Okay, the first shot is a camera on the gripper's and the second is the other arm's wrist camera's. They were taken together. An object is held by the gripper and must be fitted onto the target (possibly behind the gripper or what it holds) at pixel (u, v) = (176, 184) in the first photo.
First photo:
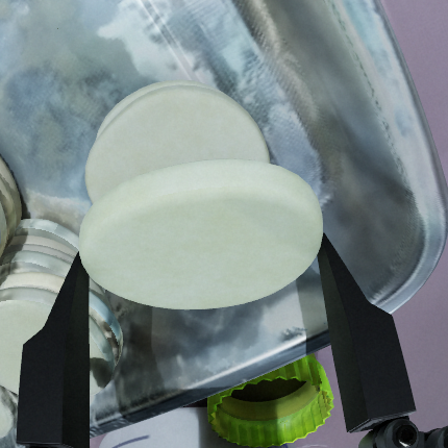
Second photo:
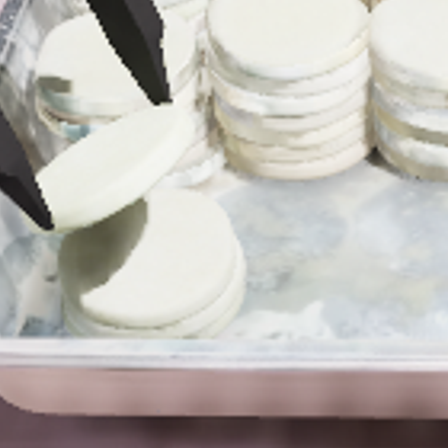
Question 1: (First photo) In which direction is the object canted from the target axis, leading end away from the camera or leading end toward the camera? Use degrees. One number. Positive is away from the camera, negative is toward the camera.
-28

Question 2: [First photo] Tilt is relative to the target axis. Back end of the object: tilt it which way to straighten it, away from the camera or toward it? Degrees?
Toward the camera, 28°
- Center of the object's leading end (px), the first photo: [202, 237]
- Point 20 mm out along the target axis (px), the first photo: [173, 206]
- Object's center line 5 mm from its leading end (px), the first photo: [203, 251]
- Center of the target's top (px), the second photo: [145, 244]
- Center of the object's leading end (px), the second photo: [112, 178]
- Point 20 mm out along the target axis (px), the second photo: [138, 205]
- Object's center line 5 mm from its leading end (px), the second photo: [106, 167]
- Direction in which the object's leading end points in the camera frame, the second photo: [0.39, 0.78, 0.49]
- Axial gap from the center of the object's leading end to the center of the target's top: 41.1 mm
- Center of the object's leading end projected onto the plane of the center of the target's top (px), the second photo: [129, 258]
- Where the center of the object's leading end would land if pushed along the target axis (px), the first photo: [201, 183]

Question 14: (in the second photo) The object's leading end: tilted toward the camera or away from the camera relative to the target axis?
Toward
